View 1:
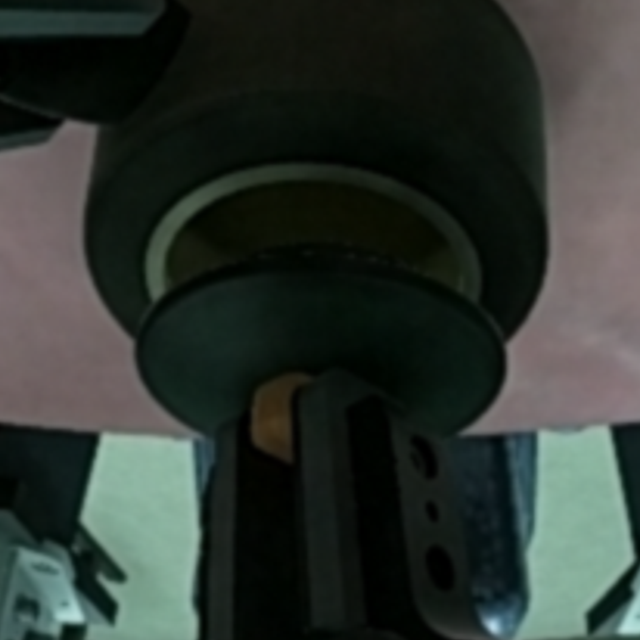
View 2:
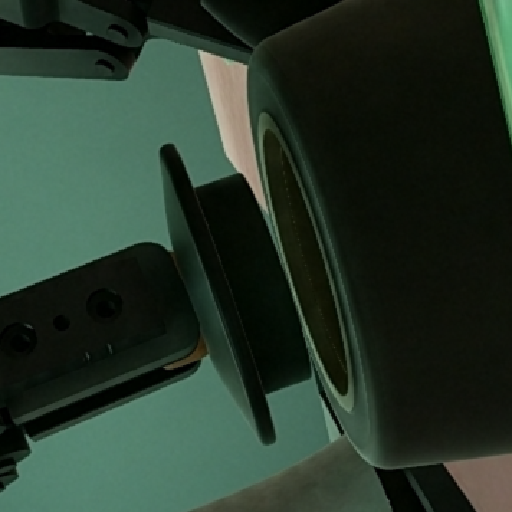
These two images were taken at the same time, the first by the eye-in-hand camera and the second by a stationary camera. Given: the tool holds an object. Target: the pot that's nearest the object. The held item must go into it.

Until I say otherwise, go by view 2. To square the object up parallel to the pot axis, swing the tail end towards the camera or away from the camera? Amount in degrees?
Towards, 1°

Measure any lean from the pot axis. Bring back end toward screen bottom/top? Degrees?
Toward screen top, 3°

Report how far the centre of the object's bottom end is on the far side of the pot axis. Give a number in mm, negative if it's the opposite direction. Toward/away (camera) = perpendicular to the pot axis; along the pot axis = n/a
-2

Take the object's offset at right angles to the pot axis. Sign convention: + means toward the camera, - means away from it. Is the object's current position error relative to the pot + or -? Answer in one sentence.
The error is +.
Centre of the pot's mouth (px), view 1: (312, 294)
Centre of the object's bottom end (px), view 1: (322, 321)
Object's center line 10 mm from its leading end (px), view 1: (320, 370)
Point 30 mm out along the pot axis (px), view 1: (301, 440)
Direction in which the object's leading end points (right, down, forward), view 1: [0.04, -0.65, 0.75]
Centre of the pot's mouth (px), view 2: (303, 263)
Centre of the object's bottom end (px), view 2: (275, 276)
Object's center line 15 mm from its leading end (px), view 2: (202, 301)
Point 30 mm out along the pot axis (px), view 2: (155, 306)
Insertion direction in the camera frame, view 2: [0.96, -0.28, 0.07]
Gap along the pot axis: 6 mm
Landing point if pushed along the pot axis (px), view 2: (306, 267)
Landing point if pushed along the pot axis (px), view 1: (324, 294)

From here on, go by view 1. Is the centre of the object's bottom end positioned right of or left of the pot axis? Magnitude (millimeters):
Right, 2 mm

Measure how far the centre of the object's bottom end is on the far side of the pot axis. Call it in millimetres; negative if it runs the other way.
0
